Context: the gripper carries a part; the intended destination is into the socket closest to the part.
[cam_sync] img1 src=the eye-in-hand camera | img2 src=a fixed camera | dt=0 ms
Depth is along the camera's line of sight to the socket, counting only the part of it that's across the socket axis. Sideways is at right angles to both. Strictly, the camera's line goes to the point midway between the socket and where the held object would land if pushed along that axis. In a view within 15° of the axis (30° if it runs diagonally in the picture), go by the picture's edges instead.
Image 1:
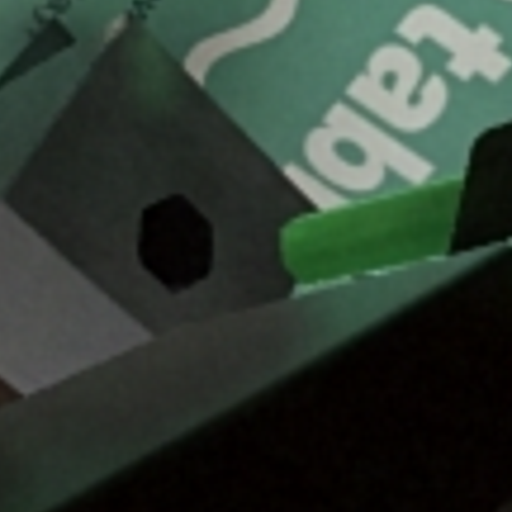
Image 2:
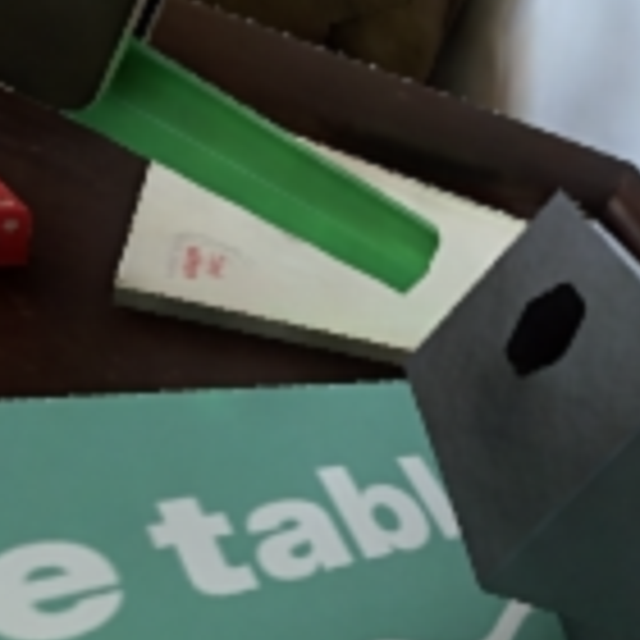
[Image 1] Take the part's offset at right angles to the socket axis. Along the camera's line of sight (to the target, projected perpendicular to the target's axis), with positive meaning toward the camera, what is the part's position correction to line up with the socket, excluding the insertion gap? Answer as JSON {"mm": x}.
{"mm": 9.8}

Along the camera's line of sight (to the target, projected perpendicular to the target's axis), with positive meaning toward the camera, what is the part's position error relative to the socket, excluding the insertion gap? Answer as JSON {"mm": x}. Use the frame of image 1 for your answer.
{"mm": -9.8}

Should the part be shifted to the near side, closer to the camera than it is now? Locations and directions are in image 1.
Yes

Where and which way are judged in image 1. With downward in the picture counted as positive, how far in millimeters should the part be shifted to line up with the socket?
-5.0 mm

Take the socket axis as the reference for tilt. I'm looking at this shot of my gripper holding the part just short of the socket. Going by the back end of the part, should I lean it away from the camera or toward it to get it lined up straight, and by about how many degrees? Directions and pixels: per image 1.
Toward the camera, 9.2°
